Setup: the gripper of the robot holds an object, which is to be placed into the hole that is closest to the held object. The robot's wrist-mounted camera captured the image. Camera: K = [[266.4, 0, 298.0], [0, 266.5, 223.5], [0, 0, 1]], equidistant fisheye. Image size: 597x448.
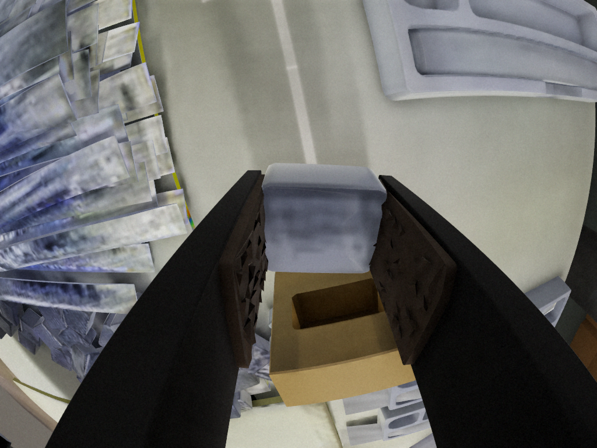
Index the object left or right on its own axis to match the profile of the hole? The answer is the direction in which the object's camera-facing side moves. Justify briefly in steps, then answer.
Across its leading end, its midline runs from (267, 255) to (364, 257)
Matched to the hole, that would run from (267, 256) to (363, 255)
So it's rolled about 3° left
Answer: Right

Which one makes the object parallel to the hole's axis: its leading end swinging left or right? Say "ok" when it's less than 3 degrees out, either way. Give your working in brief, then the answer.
Leading end at (316, 256)
20 mm back along its center line: (321, 199)
If it were straight, that would be at (304, 196)
The difference has a component of 16.5 px right
At about 3.6 px/mm, that's 16.5 / 3.6 = 4.6 mm
Its tail end leans asin(4.6 / 20) = 13° that way, so its leading end points left
Answer: Right

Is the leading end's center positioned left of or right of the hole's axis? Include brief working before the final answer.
Leading end at (316, 256), hole at (337, 302)
Gap along the axis ≈ 22.0 mm
Pushed straight in, it lands at (327, 307)
Its miss has a component of 11.5 px left
Scale that way ≈ 2.78 px/mm
Offset = 11.5 / 2.78 = 4.1 mm
Answer: Left

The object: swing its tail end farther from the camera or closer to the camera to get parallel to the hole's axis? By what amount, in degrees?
Farther, 8 degrees

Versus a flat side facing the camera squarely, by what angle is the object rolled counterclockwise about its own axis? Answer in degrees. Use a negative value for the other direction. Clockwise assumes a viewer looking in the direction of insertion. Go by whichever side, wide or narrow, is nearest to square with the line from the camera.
6

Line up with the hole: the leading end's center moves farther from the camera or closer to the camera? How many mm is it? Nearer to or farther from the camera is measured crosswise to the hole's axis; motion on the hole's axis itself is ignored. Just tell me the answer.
Farther, 1.6 mm

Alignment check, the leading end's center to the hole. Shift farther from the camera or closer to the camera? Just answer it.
Farther

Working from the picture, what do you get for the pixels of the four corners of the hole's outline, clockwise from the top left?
(291, 294), (375, 277), (391, 309), (292, 330)

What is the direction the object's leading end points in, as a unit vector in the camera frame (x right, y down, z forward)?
[-0.03, 0.85, 0.53]
